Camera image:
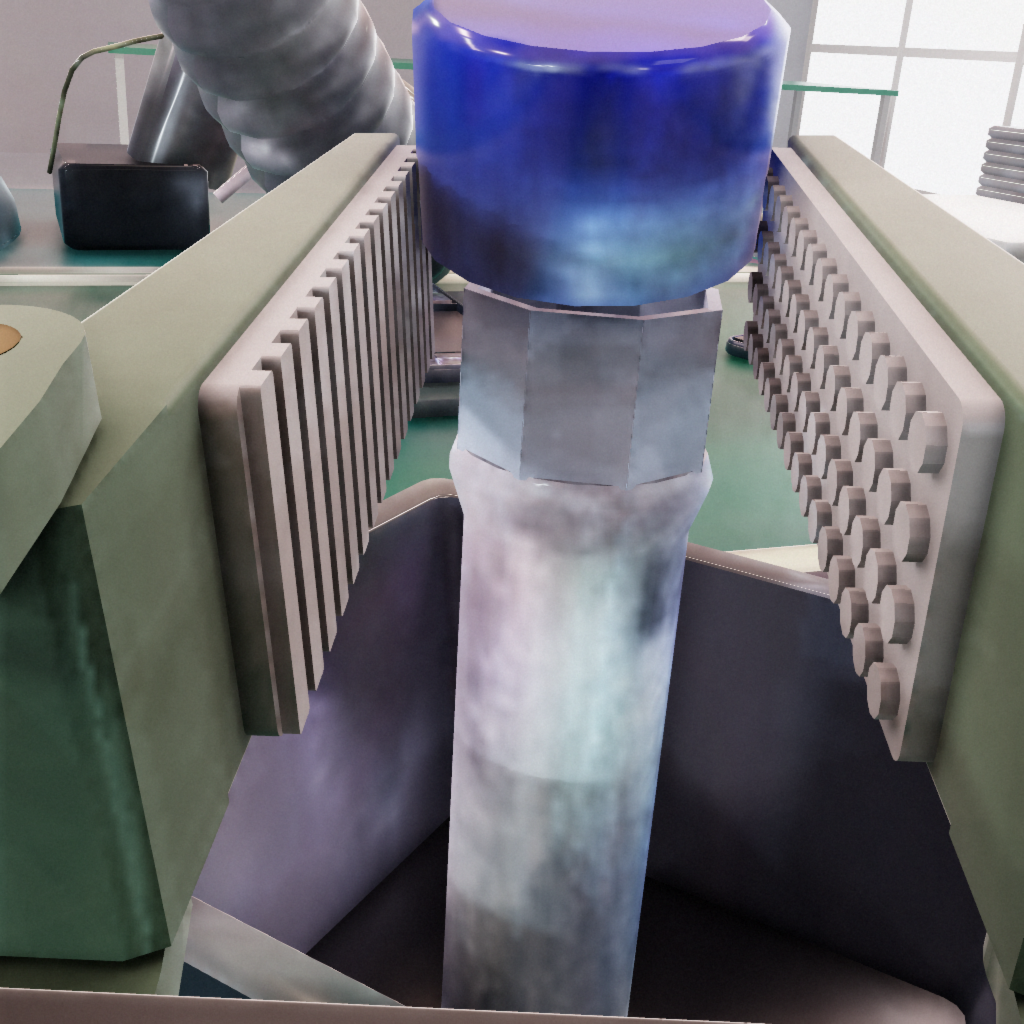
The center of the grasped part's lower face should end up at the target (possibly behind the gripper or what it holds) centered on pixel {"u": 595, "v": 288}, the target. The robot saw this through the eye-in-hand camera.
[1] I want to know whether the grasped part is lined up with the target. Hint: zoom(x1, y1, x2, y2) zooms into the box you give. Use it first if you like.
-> zoom(370, 0, 990, 620)
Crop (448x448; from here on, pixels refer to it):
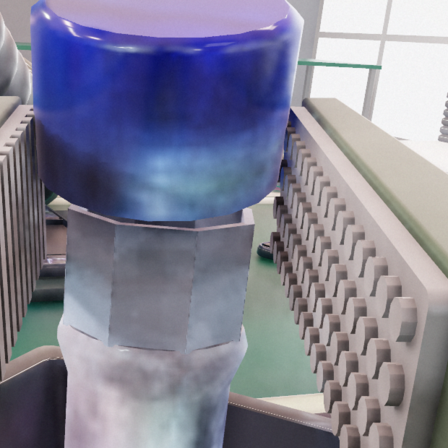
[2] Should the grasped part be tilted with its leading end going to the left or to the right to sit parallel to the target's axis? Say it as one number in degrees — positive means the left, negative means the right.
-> 1
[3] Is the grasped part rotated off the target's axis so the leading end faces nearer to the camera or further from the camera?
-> further
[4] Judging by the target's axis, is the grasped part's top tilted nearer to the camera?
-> yes
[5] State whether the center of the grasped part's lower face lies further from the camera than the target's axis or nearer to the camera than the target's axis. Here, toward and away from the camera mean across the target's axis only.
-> nearer
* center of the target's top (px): (162, 208)
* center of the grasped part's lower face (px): (156, 163)
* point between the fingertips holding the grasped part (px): (158, 185)
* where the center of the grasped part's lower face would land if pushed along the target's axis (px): (152, 214)
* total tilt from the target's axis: 16°
